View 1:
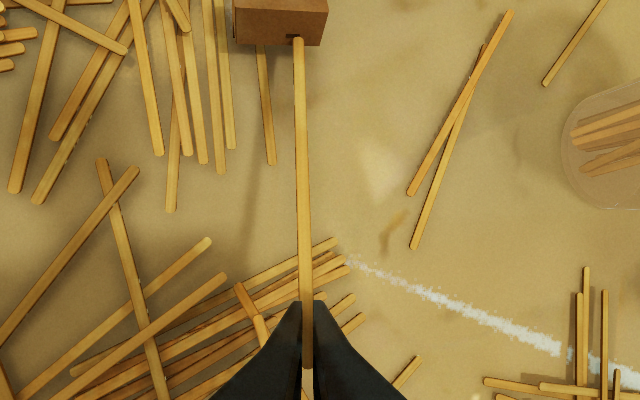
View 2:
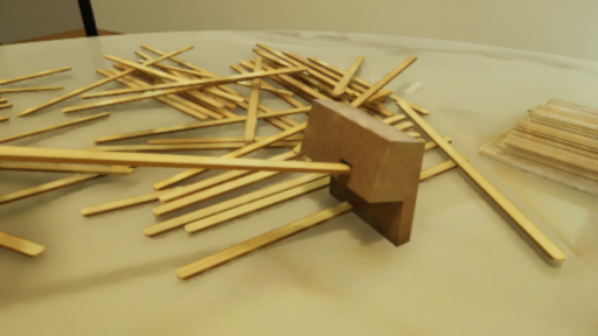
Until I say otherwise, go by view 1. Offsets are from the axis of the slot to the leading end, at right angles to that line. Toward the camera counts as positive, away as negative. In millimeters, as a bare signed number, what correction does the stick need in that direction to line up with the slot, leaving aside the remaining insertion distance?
0.8
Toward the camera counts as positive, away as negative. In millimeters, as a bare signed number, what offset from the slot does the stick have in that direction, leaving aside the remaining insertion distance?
-0.8
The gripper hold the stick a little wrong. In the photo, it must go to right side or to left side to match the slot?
Left side
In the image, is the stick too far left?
No
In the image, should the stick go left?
Yes
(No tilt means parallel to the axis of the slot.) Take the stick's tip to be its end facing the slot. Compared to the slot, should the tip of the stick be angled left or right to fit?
Left.
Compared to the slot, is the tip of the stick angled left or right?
Right.
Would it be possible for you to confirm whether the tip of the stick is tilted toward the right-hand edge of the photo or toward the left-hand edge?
It is tilted toward the right-hand edge.
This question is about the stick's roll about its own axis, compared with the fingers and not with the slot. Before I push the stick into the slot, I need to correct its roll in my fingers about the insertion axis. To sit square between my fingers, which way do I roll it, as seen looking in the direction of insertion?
Counterclockwise
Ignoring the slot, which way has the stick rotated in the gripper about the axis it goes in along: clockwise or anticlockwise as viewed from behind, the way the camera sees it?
clockwise
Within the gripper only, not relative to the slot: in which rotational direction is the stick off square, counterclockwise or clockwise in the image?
Clockwise
